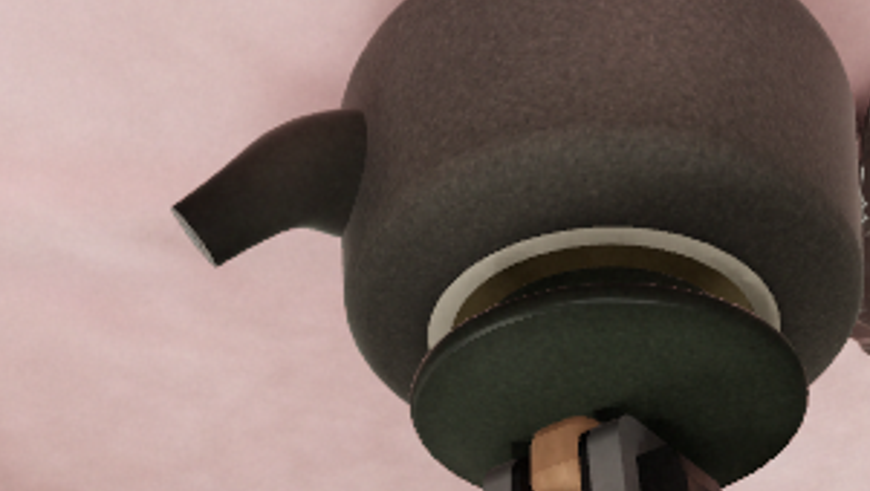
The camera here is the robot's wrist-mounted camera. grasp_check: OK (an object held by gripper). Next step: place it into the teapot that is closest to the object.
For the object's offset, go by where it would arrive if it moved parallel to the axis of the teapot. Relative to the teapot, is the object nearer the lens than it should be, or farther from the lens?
Nearer
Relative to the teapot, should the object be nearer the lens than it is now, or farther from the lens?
Farther
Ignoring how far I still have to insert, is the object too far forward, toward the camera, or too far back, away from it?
It's too far forward.
